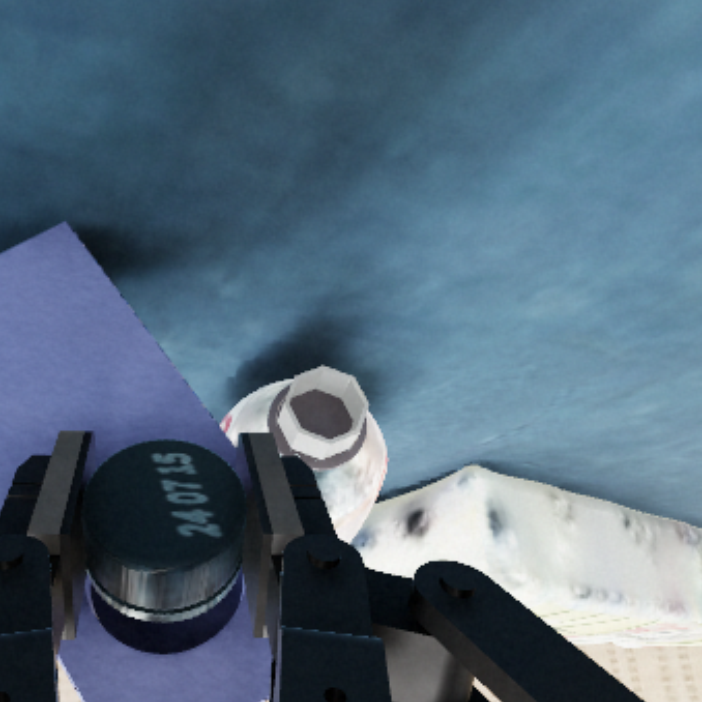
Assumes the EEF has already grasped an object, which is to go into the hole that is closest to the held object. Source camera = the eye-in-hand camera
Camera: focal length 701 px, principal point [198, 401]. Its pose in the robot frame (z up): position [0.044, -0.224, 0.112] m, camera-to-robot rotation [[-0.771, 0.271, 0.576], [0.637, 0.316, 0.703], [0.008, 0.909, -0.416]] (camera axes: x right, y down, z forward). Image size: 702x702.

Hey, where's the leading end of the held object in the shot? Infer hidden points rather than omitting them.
[164, 550]

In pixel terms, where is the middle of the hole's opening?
[165, 568]

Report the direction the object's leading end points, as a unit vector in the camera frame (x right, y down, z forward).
[-0.06, 0.70, 0.71]

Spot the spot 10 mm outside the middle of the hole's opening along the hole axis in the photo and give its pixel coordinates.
[165, 558]

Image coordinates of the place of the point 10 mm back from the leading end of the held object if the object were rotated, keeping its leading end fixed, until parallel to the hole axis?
[163, 538]

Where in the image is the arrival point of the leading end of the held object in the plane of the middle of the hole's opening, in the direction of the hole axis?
[165, 561]

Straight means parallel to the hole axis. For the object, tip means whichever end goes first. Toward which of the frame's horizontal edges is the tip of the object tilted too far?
Toward the bottom edge

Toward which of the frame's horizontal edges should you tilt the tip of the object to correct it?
Toward the top edge

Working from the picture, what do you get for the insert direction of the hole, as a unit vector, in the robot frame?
[0.66, 0.75, 0.00]

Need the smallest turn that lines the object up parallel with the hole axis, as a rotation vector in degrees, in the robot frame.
[-15, 13, 2]

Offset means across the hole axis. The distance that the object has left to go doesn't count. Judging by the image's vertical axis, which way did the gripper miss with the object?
Up

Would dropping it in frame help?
Yes

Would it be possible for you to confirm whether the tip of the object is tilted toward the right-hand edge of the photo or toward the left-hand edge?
It is tilted toward the left-hand edge.

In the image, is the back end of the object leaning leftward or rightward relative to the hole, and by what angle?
Rightward, 2°

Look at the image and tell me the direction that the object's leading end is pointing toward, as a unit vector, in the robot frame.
[0.65, 0.68, 0.35]
